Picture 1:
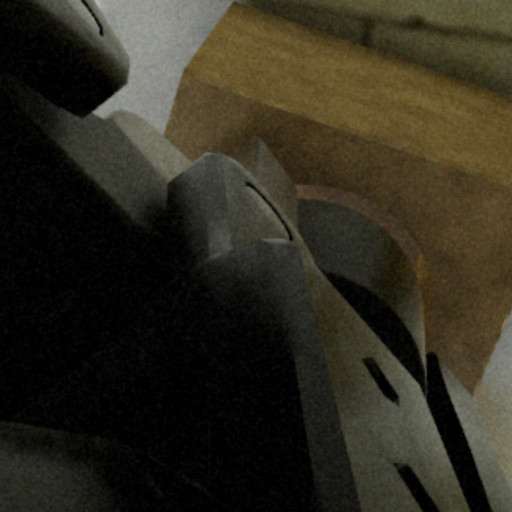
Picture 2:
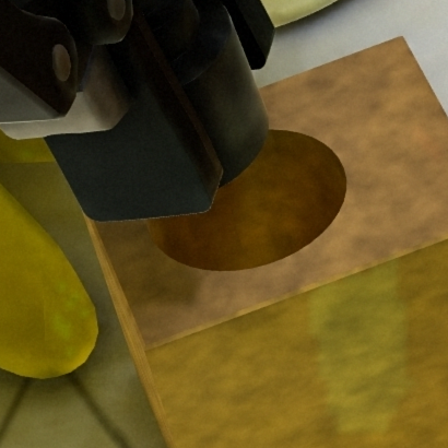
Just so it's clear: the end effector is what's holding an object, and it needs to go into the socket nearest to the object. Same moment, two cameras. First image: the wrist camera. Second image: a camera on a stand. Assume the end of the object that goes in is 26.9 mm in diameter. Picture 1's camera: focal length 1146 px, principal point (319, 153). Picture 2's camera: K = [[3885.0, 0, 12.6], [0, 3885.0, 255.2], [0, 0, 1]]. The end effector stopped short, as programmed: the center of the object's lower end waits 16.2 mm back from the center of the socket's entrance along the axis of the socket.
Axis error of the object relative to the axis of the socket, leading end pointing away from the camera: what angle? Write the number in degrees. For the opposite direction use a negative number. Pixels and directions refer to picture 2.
1
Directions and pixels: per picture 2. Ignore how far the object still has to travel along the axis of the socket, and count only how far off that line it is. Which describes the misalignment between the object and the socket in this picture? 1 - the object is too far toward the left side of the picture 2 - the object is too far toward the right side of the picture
1
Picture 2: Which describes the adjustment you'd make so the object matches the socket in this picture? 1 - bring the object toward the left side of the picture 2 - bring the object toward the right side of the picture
2
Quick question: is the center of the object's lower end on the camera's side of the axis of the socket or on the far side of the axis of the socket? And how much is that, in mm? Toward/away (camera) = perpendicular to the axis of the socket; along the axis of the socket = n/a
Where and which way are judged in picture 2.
Camera's side, 2.1 mm
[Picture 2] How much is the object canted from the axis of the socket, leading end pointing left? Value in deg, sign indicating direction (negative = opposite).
-4
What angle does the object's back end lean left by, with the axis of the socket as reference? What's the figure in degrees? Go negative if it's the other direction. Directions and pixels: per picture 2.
4
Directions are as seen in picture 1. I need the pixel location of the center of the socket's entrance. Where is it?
(308, 301)
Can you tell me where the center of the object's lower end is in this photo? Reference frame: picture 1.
(304, 309)
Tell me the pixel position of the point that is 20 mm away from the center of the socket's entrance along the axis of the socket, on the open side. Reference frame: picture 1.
(297, 376)
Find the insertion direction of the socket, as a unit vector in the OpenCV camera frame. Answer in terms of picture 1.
[0.06, -0.30, 0.95]
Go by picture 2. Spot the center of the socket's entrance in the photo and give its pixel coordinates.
(245, 199)
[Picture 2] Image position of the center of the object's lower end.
(186, 142)
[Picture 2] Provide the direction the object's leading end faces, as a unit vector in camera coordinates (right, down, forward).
[0.32, 0.68, 0.66]
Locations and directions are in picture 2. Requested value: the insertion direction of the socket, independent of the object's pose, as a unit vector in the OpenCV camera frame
[0.26, 0.72, 0.65]
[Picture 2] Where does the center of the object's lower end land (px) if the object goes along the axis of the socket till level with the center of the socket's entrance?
(210, 219)
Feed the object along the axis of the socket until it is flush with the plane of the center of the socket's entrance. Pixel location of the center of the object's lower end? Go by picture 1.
(313, 254)
